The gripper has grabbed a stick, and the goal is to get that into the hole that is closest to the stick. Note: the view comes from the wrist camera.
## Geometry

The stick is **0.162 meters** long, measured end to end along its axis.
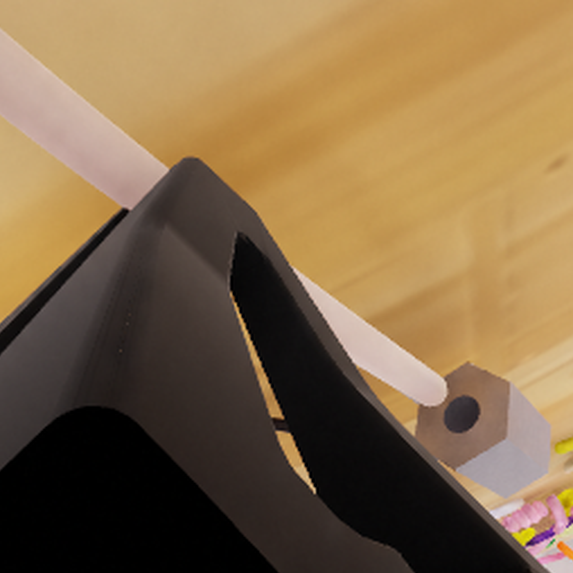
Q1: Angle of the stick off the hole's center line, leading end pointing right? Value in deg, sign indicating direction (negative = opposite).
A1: -1
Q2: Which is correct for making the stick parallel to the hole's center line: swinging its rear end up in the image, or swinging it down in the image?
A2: up
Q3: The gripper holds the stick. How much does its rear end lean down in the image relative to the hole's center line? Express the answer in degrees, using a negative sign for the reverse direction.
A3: 4
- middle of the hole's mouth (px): (461, 414)
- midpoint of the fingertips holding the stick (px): (193, 204)
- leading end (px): (437, 394)
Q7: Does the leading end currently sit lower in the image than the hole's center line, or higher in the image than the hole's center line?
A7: higher
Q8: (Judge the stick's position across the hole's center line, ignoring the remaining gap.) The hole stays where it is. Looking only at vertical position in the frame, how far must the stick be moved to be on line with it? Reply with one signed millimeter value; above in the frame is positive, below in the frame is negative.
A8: -5.7 mm
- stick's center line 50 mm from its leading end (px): (328, 318)
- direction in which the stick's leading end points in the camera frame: [0.63, 0.57, 0.53]
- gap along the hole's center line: 0.0039 m
